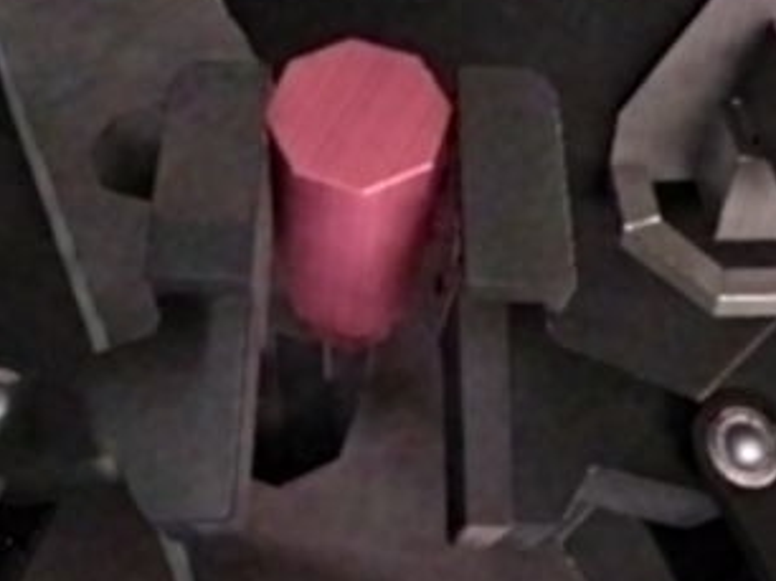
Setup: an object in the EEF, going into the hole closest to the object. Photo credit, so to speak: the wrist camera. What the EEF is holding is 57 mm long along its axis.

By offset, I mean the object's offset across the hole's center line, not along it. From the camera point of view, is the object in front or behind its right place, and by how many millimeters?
Behind, 2 mm
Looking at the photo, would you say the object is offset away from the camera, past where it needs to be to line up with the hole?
Yes
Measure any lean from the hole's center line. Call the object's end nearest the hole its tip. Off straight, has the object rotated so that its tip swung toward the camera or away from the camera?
Away from the camera
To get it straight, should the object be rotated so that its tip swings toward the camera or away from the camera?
Toward the camera
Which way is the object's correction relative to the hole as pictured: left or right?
Left
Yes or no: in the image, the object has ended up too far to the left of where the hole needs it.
No
